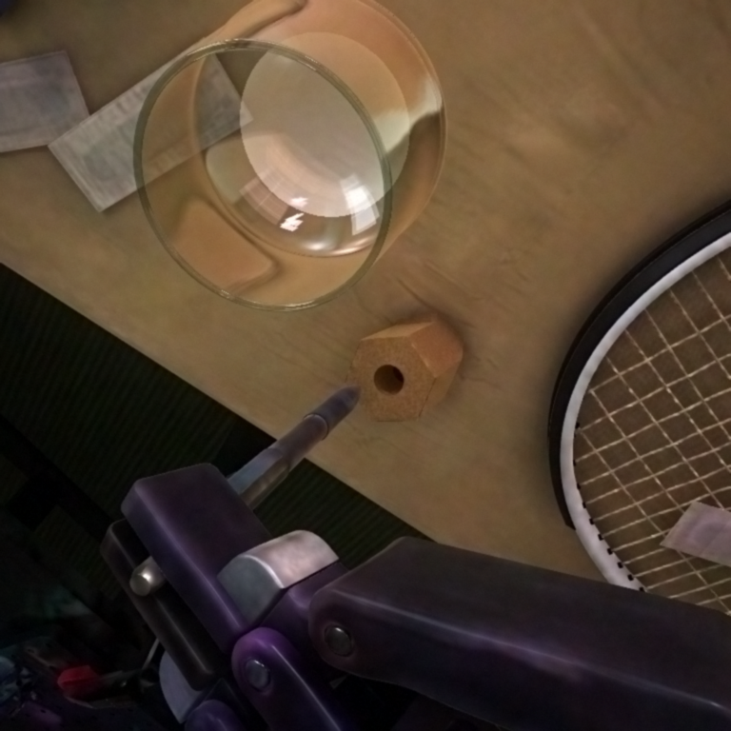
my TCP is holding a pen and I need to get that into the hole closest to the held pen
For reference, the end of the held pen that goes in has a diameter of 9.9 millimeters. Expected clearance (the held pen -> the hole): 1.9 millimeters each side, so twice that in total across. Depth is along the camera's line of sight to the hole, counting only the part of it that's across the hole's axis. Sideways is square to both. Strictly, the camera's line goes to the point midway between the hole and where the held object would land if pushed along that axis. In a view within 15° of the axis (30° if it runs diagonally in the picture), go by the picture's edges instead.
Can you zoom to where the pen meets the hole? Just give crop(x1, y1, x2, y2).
crop(290, 310, 440, 460)
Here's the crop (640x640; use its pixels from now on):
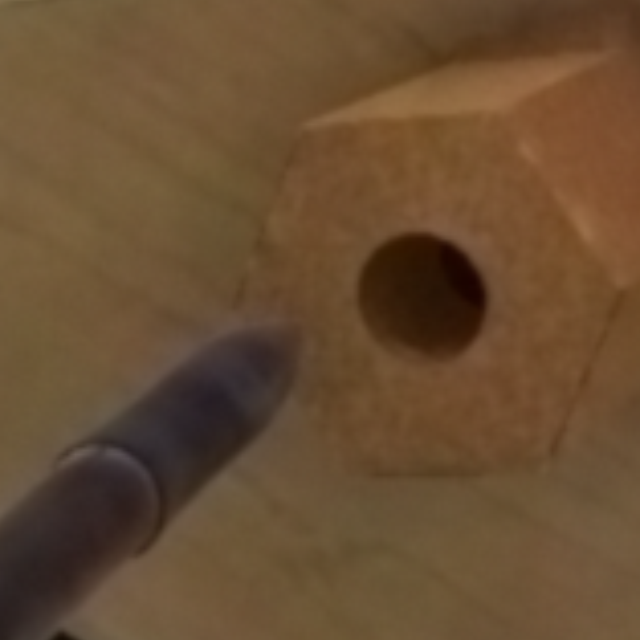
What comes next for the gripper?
Tilt the pen's tail end 4.7° toward the top of the picture and 5.4° further from the camera, pivoting on its leading end. Move the pen 3.8 mm toward the bottom of the picture and 5.3 mm nearer to the camera. Then guide it straight in.
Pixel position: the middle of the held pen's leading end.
(296, 328)
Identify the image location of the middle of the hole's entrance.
(420, 299)
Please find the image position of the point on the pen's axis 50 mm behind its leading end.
(106, 499)
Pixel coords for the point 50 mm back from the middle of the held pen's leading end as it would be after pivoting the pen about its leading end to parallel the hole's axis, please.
(33, 481)
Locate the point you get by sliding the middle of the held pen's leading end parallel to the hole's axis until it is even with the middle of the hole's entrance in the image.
(360, 291)
